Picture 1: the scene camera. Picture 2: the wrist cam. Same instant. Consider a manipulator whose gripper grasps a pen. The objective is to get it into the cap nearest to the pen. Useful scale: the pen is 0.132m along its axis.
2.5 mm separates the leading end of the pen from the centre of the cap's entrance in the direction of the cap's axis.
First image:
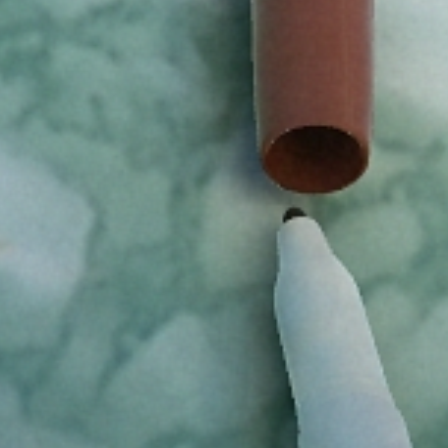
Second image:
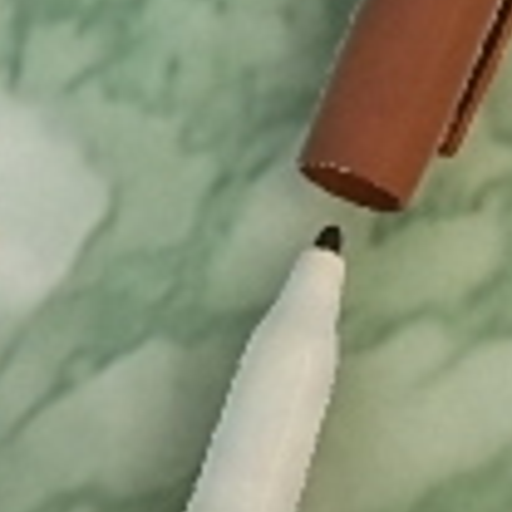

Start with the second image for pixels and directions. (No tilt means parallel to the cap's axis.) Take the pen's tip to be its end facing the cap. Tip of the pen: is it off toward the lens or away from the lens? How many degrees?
Away from the lens, 11°
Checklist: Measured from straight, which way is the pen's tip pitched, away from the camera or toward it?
The tip is pitched 11° away from the camera.
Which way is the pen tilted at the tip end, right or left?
Left
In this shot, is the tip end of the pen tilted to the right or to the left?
It's tilted to the left.
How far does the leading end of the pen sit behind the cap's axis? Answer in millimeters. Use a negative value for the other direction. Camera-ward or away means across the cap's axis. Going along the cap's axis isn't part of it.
5
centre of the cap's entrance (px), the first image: [314, 159]
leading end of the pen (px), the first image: [292, 209]
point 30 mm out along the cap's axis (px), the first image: [318, 396]
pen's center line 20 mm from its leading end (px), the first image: [327, 344]
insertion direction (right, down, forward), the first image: [-0.01, -0.70, 0.72]
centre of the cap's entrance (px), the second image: [350, 188]
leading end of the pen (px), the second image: [334, 225]
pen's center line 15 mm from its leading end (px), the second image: [285, 374]
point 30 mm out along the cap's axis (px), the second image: [215, 503]
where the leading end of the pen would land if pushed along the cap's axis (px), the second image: [345, 200]
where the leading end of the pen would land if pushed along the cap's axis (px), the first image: [292, 190]
